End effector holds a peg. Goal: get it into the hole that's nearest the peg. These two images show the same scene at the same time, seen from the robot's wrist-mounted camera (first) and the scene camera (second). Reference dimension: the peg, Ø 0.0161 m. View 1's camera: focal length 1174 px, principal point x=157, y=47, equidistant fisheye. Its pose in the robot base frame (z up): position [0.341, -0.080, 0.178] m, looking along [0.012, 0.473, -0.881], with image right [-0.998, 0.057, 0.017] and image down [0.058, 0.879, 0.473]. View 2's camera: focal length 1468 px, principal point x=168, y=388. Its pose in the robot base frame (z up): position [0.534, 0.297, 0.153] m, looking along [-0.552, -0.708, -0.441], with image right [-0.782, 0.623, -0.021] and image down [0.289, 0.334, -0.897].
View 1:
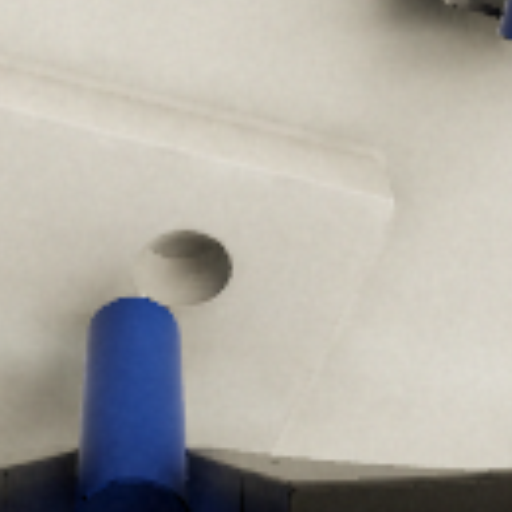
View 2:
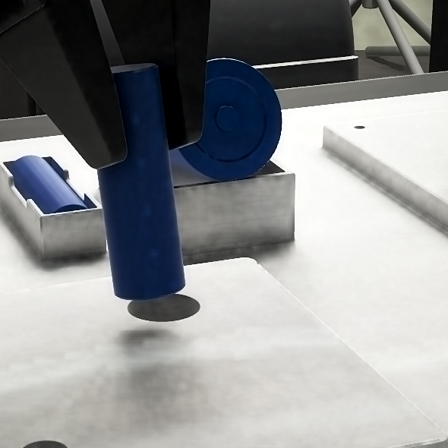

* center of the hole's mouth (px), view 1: x=182, y=270
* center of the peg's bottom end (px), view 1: x=133, y=336
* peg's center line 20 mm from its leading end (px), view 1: x=132, y=403
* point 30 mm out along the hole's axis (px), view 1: x=189, y=393
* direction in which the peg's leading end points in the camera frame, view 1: [-0.01, -0.31, 0.95]
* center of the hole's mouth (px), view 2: x=163, y=306
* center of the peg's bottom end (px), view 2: x=150, y=291
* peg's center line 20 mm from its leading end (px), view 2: x=138, y=202
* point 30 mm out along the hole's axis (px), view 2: x=160, y=182
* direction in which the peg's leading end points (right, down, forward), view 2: [0.13, 0.94, 0.30]
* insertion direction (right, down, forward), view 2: [0.02, 0.90, 0.44]
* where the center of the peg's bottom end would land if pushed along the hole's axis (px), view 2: x=151, y=326
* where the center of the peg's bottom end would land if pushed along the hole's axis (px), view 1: x=133, y=303

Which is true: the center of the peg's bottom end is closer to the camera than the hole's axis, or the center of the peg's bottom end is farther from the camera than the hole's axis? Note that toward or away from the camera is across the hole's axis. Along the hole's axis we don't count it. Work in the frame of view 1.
farther

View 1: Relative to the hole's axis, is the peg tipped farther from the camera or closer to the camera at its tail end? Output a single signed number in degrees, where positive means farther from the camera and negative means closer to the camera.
-10

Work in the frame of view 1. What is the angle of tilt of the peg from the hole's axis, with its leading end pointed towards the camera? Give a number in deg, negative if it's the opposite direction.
-10

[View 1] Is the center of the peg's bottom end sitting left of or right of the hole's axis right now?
left

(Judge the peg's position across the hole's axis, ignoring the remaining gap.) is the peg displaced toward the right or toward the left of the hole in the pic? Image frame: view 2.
toward the left
